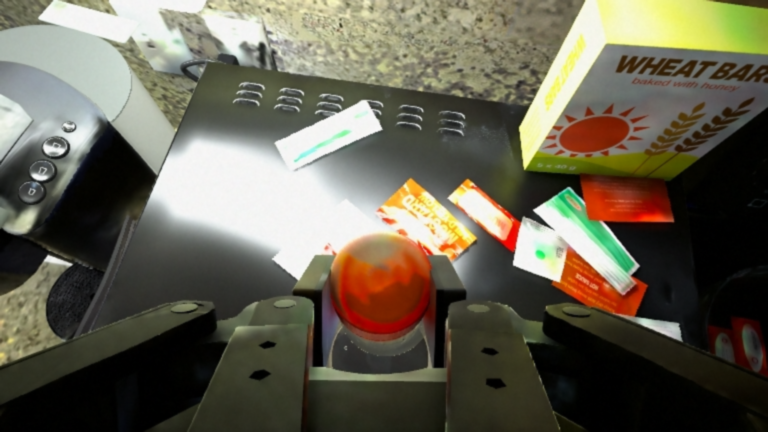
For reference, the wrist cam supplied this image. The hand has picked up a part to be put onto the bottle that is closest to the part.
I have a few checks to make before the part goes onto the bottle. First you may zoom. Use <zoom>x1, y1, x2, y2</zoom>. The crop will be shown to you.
<zoom>300, 220, 510, 430</zoom>
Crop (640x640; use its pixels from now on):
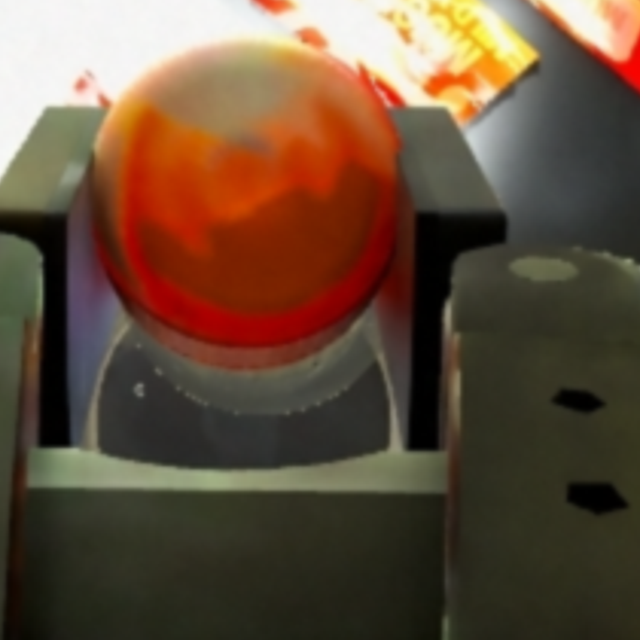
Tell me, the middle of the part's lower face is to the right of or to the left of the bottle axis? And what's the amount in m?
0.002 m left
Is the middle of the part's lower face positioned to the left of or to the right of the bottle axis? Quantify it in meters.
0.002 m left
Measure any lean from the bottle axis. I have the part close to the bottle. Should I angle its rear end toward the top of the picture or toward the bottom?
Top
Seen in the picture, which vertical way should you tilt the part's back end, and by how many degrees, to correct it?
Up, 3°
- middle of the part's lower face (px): x=246, y=218
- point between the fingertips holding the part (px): x=249, y=192
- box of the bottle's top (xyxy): [115, 122, 406, 414]
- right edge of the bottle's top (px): x=408, y=263
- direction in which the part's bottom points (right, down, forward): [-0.02, 0.36, 0.93]
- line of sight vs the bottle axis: 12 degrees
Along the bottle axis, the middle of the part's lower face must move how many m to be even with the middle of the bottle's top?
Can't tell exactly from nearly end-on: about 0.007 to 0.023 m. A look from the side would help.
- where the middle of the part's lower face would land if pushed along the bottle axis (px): x=244, y=260
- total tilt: 3 degrees
